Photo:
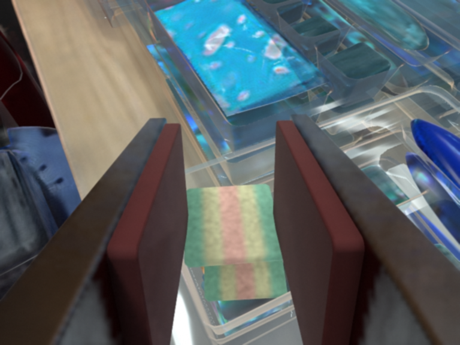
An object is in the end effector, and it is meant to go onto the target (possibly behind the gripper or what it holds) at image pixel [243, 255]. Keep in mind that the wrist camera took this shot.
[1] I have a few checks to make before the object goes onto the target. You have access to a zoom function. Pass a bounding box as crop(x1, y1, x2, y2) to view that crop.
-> crop(120, 115, 350, 345)
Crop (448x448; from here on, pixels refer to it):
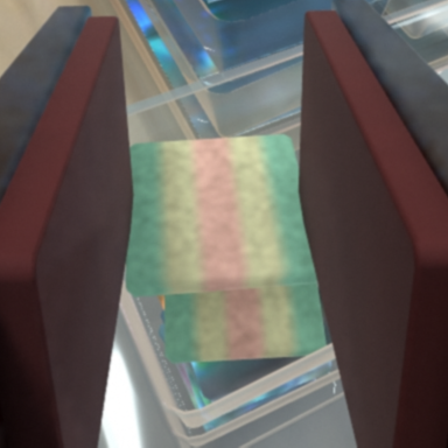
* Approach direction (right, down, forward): [0.01, 0.59, 0.81]
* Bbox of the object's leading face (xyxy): [127, 147, 322, 300]
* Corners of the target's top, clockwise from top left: [162, 206], [306, 199], [329, 349], [163, 359]
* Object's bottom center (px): [217, 215]

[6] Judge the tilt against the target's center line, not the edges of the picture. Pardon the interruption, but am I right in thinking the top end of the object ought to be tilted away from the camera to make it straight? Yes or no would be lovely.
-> No

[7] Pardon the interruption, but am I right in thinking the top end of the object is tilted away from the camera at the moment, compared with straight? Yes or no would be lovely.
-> Yes

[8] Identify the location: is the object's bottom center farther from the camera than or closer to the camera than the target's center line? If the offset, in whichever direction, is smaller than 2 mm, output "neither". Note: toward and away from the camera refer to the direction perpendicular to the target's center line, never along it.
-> neither

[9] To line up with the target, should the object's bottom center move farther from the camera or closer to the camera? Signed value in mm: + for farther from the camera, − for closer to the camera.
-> 0

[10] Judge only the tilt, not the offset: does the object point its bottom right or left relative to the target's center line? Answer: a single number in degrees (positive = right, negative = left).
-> 0

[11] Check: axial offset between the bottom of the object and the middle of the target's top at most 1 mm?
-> No

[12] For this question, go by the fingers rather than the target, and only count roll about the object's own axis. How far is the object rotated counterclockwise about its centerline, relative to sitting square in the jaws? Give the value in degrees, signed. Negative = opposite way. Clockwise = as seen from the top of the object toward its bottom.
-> 3
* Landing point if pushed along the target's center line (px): [217, 272]
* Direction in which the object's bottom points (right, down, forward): [0.01, 0.76, 0.65]

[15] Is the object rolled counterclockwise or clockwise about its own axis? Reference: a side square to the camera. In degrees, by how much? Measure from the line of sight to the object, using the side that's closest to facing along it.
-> Counterclockwise, 4 deg

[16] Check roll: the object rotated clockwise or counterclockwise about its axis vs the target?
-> Counterclockwise

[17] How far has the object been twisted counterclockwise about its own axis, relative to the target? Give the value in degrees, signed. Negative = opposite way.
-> 2
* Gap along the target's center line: 16 mm
